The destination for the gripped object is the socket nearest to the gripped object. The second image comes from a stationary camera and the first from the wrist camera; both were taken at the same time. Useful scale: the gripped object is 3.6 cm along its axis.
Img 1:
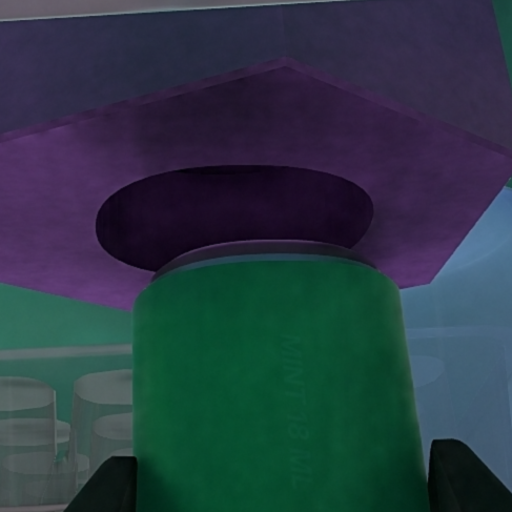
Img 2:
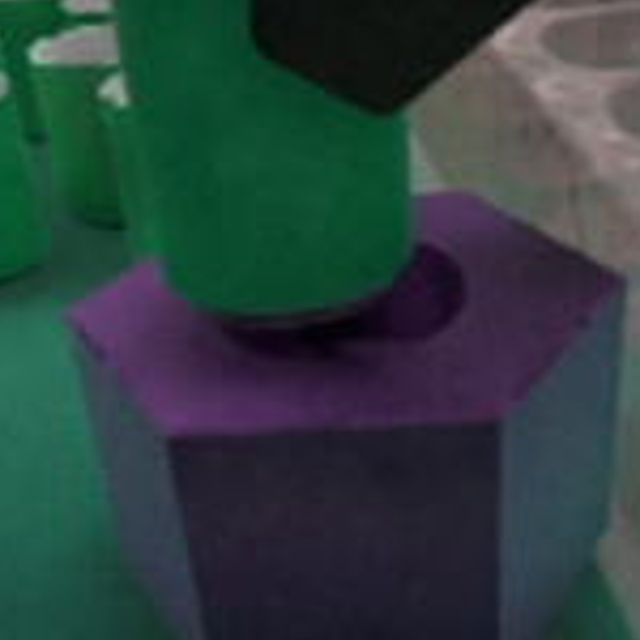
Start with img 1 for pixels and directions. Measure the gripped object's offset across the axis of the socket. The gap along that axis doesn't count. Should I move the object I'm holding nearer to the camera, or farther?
I should move it nearer.
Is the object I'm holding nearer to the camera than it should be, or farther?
It's farther than it should be.
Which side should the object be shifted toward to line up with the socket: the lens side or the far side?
the lens side
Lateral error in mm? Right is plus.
2.9 mm
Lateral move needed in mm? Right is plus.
-2.9 mm
